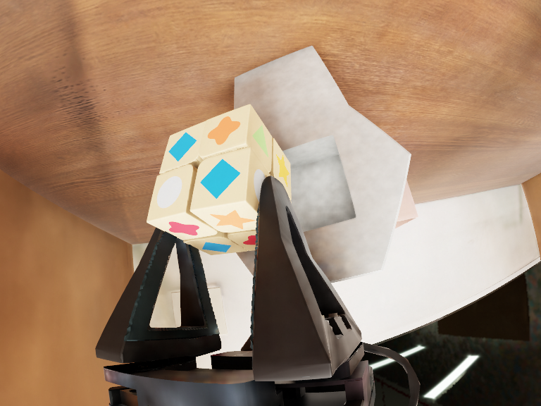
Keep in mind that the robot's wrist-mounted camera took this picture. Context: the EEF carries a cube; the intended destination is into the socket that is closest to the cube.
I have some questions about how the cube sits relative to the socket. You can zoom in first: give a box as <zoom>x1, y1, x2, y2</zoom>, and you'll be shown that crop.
<zoom>160, 106, 460, 406</zoom>
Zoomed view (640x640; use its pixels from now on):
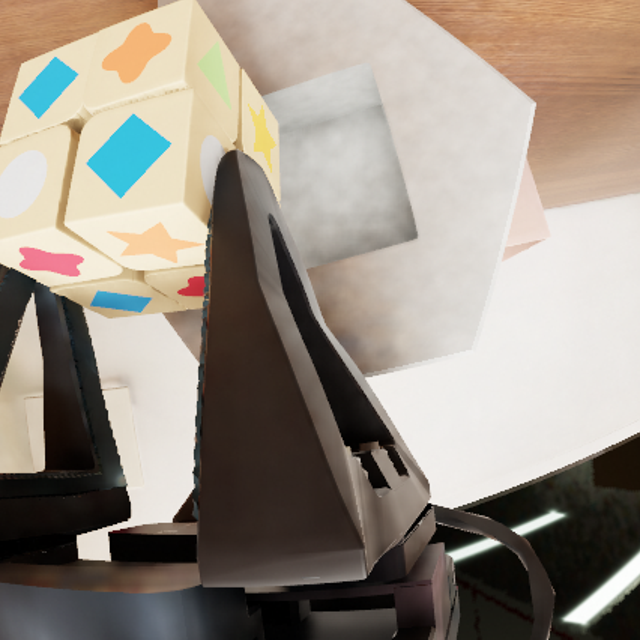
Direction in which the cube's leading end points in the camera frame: [0.41, 0.43, 0.81]
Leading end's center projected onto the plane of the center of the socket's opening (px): (214, 230)
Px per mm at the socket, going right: 3.5
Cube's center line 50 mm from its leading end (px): (77, 117)
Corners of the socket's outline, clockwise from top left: (204, 116), (369, 60), (419, 239), (232, 287)
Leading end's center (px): (193, 220)
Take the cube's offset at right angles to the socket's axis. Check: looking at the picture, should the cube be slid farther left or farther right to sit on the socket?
Farther right
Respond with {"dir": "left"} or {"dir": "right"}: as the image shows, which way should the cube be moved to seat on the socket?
{"dir": "right"}
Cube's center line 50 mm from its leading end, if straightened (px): (73, 167)
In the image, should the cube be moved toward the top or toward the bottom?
Top
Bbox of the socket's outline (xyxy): [204, 60, 419, 287]
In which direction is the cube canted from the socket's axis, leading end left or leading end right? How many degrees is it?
Right, 1°
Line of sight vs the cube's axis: 38°
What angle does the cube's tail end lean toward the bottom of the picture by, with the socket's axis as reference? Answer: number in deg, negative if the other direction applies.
-13
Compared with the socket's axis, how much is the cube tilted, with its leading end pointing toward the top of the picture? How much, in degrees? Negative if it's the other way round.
-13
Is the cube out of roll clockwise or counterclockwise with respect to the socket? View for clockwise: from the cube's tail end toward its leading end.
Clockwise
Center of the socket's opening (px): (302, 171)
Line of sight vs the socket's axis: 24°
